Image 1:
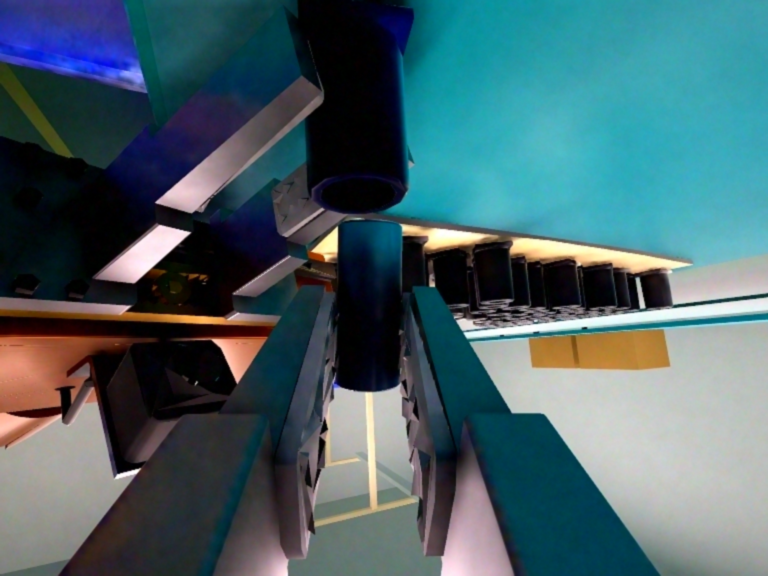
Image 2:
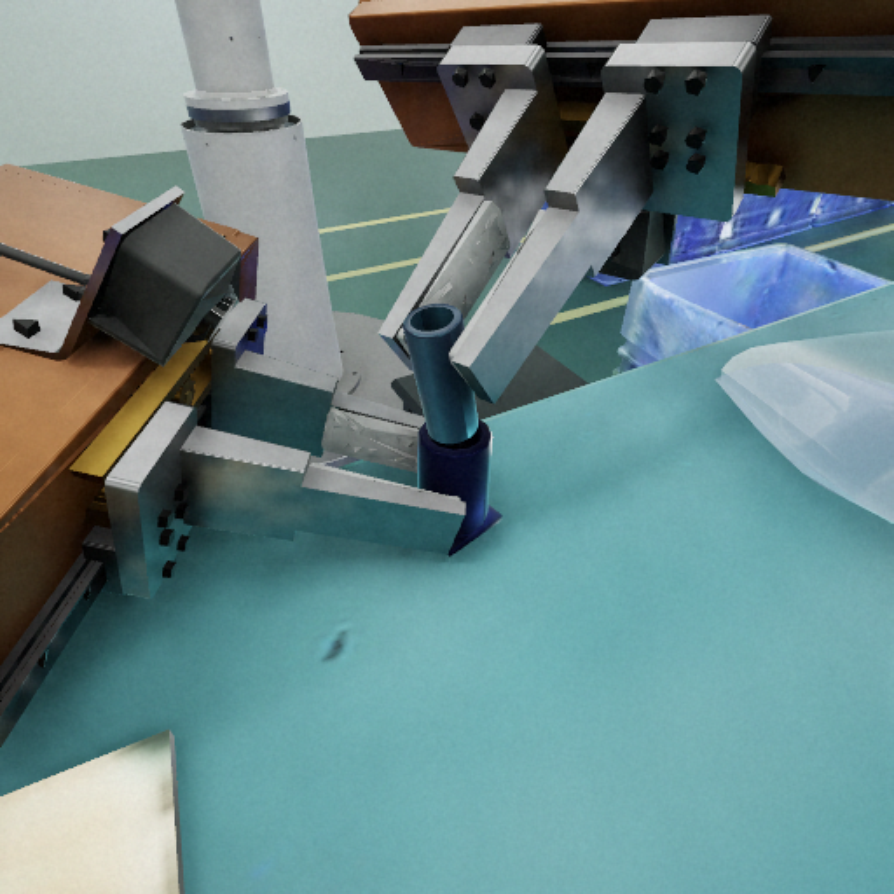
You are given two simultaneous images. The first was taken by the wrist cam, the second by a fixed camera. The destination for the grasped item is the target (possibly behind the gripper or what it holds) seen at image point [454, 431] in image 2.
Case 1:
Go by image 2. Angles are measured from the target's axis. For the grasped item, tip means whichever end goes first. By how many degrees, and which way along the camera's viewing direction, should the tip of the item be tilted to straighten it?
6° toward the camera

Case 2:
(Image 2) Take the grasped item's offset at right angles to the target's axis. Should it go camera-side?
No.

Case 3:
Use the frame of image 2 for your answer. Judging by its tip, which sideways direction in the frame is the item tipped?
Right

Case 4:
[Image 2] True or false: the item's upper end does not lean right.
true
